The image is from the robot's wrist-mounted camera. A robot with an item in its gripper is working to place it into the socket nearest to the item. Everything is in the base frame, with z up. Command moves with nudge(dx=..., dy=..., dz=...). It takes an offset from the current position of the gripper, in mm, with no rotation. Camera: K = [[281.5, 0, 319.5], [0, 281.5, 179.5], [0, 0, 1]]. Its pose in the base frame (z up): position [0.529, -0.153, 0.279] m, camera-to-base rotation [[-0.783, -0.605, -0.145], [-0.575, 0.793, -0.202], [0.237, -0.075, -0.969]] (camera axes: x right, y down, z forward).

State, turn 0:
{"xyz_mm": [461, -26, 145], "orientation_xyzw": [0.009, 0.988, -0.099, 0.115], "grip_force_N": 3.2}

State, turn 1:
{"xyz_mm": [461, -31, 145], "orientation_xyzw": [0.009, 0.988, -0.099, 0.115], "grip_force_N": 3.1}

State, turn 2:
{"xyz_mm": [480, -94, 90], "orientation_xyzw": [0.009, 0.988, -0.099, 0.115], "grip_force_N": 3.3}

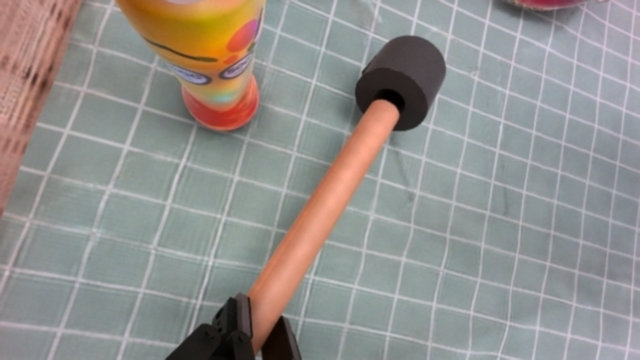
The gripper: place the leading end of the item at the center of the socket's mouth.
nudge(dx=1, dy=-8, dz=-2)
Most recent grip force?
3.3 N
